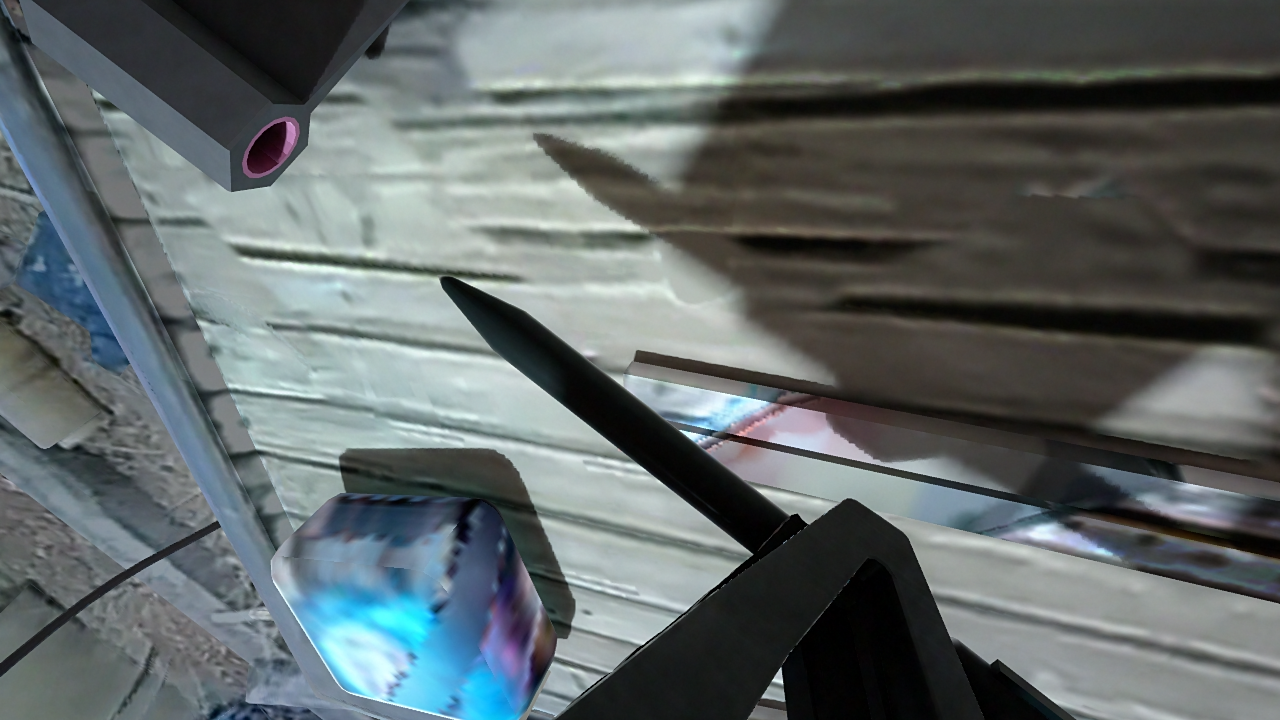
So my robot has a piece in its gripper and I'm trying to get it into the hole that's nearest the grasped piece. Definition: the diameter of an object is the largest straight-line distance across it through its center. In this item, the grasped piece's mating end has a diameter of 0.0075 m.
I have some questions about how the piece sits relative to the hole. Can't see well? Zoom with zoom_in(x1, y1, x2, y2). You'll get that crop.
zoom_in(230, 0, 690, 460)
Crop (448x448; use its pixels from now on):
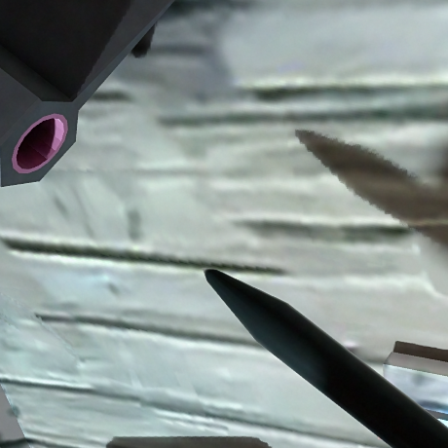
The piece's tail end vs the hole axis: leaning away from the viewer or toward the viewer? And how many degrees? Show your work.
If it were straight, the piece would be seen about 78° from end-on
It's seen about 68° from end-on
Its tail end leans 78 - 68 = 10° toward the viewer, so its leading end points away from the viewer
=> 10° toward
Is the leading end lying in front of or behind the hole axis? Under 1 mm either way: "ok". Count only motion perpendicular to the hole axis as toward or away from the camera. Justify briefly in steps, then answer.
Leading end at (202,267), hole at (40,144)
Gap along the axis ≈ 29.6 mm
Pushed straight in, it lands at (42,144)
Its miss has a component of 1.4 px away from the viewer
Scale that way ≈ 3.49 px/mm
Offset = 1.4 / 3.49 = 0.4 mm
=> ok
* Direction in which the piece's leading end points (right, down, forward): [-0.79, -0.61, 0.08]
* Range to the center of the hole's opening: 11.7 cm
